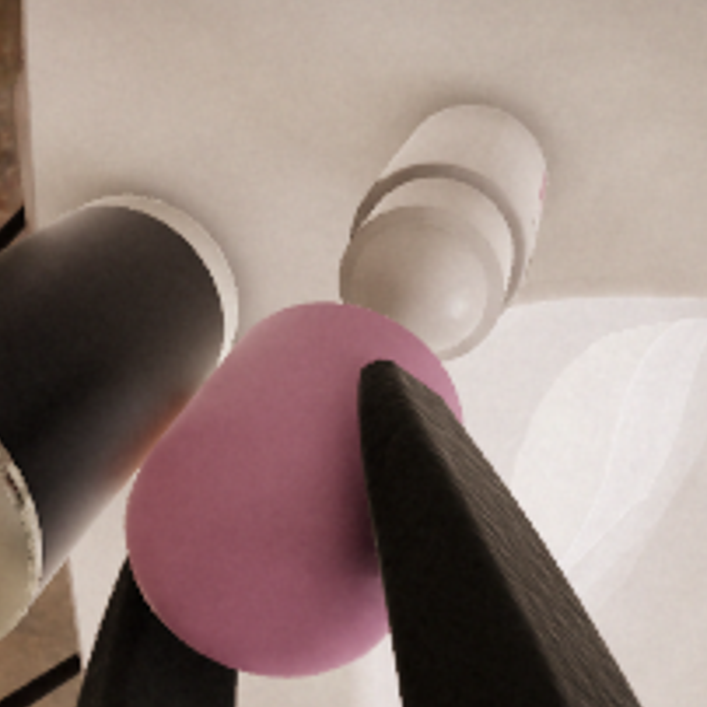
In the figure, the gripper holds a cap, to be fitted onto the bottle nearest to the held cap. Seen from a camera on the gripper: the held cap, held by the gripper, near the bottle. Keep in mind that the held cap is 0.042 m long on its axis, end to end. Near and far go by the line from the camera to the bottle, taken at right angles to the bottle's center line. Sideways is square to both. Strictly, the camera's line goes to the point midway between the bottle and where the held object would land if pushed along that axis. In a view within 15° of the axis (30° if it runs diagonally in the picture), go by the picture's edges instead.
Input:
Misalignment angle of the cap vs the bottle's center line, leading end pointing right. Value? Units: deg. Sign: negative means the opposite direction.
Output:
+1

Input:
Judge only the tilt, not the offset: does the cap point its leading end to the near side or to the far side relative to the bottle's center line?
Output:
Near side

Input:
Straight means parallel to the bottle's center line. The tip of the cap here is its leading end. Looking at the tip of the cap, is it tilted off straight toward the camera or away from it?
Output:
Toward

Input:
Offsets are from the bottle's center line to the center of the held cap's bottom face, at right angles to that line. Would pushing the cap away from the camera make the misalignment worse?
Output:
Yes
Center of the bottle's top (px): (410, 307)
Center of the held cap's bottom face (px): (339, 418)
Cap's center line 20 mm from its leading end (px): (298, 491)
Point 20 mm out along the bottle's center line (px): (390, 349)
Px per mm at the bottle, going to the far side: 5.5
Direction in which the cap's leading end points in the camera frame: [0.25, -0.47, 0.84]
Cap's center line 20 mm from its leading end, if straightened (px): (305, 484)
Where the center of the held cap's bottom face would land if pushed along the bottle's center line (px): (381, 335)
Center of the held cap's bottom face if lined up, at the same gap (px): (373, 385)
